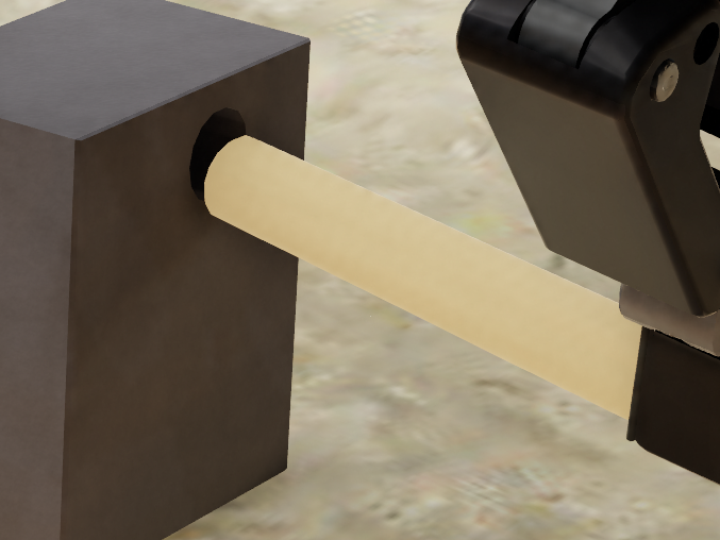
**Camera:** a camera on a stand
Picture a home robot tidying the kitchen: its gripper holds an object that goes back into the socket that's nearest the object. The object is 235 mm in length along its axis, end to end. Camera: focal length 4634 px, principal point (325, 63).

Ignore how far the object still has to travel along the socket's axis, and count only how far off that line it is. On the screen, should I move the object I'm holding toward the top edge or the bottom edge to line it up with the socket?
top
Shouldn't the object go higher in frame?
Yes
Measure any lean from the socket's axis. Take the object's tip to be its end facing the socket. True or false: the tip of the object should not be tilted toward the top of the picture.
True
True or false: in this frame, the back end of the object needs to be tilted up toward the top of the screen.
True
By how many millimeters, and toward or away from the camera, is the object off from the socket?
3 mm away from the camera.
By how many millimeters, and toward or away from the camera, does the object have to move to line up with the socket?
3 mm toward the camera.
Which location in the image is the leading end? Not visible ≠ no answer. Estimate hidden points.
(226, 173)
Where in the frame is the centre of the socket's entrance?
(218, 154)
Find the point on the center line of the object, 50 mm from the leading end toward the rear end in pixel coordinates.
(485, 287)
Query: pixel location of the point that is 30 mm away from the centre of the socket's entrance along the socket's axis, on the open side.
(378, 199)
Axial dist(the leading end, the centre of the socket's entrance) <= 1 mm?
yes
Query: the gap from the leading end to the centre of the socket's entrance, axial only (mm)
1 mm
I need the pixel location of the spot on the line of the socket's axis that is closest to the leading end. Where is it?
(222, 155)
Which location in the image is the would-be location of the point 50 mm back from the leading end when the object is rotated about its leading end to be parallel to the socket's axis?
(496, 250)
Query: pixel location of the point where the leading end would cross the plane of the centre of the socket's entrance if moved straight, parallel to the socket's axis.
(222, 172)
